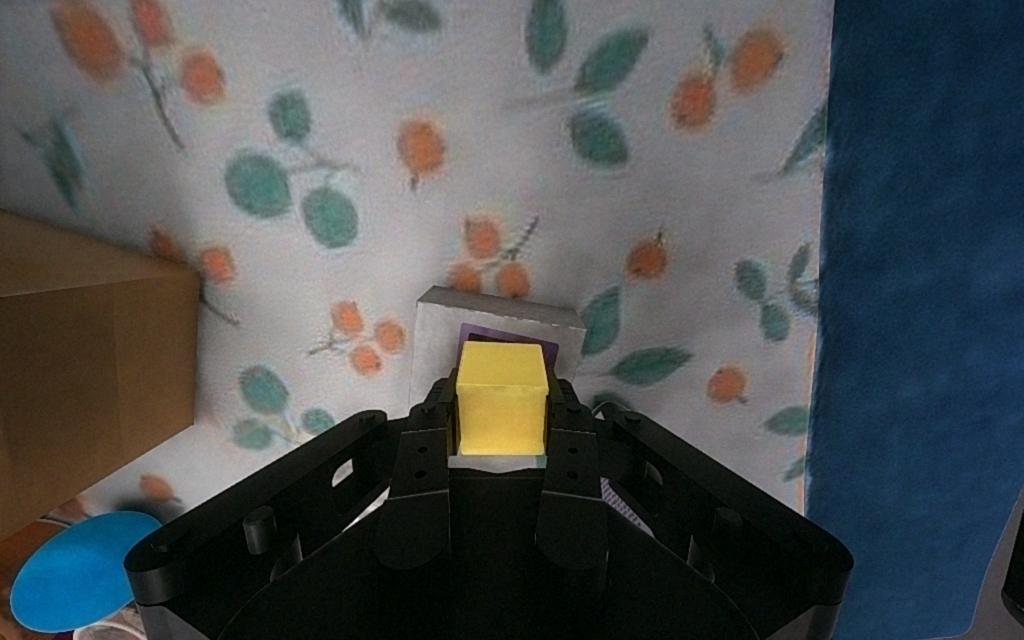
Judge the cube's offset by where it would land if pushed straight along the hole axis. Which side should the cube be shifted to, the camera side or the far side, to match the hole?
The far side, 4 mm.
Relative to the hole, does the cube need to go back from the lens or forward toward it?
Back from the lens, 4 mm.
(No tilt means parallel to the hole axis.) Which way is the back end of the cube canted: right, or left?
It's canted right.
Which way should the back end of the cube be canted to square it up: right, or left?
It should be canted left.
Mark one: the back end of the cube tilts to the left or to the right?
right
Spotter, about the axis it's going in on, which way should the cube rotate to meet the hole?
Clockwise
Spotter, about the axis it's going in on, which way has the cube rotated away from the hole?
Counterclockwise
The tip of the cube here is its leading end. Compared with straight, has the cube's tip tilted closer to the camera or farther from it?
Closer to the camera.
